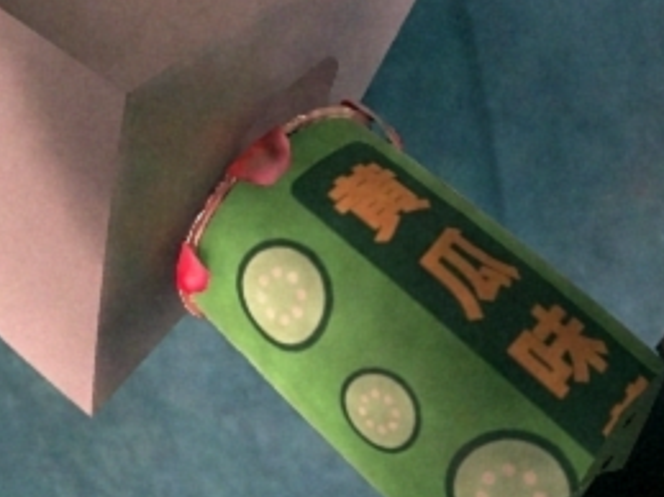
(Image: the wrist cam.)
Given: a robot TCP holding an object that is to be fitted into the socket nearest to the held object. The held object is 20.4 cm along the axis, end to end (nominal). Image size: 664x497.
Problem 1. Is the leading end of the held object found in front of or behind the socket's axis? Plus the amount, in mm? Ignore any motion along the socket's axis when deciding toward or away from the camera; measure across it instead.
Hard to tell from this view: probably between 16 mm in front and 1 mm in front. I'd look again from closer, or from another side.

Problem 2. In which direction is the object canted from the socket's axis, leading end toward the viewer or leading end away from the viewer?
away

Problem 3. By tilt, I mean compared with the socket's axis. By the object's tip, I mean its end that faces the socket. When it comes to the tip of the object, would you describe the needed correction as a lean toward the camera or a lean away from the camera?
Toward

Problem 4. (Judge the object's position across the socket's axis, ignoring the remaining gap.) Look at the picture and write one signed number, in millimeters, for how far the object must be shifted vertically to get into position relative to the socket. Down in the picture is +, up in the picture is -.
-7 mm

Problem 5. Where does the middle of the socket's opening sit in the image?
(261, 168)

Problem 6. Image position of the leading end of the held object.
(284, 215)

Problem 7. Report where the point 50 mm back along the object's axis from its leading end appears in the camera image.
(428, 341)

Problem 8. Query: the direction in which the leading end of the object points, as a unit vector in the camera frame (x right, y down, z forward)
[-0.66, -0.61, 0.43]

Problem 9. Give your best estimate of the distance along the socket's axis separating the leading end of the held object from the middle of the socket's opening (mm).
13 mm

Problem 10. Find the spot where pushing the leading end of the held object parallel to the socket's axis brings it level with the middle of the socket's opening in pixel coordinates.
(245, 186)

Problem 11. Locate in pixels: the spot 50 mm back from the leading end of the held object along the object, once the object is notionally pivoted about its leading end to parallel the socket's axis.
(438, 328)
